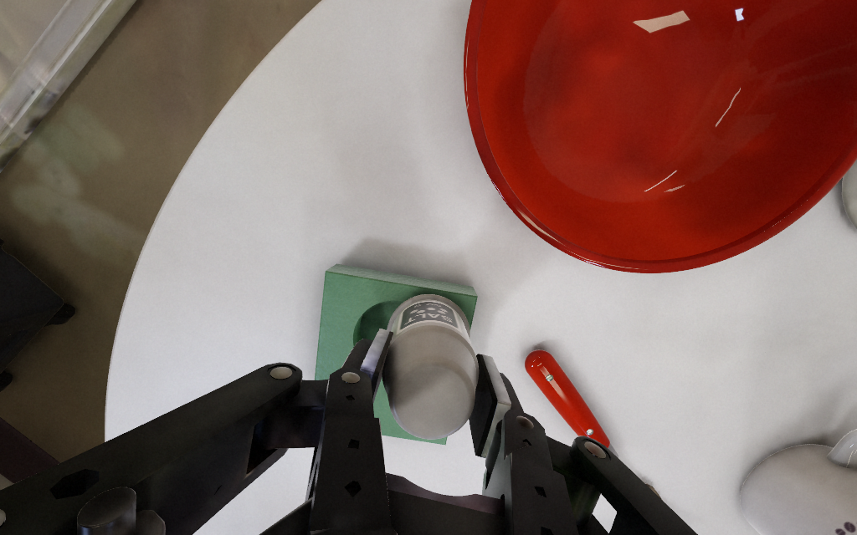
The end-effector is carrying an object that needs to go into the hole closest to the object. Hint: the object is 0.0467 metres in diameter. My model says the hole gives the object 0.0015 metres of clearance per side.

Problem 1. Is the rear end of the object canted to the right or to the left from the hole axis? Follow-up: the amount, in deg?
1° right
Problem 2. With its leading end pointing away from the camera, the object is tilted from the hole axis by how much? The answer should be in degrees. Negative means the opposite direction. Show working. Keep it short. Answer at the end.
If it were straight, the object would be seen about 25° from end-on
It's seen about 18° from end-on
Its rear end leans 25 - 18 = 7° nearer to the camera, so its leading end points further from the camera
Final answer: 7
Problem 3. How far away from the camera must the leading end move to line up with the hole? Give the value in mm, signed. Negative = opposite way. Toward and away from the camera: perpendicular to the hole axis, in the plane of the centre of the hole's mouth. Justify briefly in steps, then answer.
Leading end at (428, 334), hole at (395, 341)
Gap along the axis ≈ 4.4 mm
Pushed straight in, it lands at (428, 330)
Its miss has a component of 14.8 px nearer to the camera
Scale that way ≈ 1.59 px/mm
Offset = 14.8 / 1.59 = 9.3 mm
Final answer: 9.3
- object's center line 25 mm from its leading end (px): (429, 350)
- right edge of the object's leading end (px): (468, 340)
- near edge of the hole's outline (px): (401, 301)
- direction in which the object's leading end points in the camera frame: [-0.02, -0.08, 1.00]
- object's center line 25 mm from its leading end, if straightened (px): (427, 356)
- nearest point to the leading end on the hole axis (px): (394, 344)
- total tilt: 7°
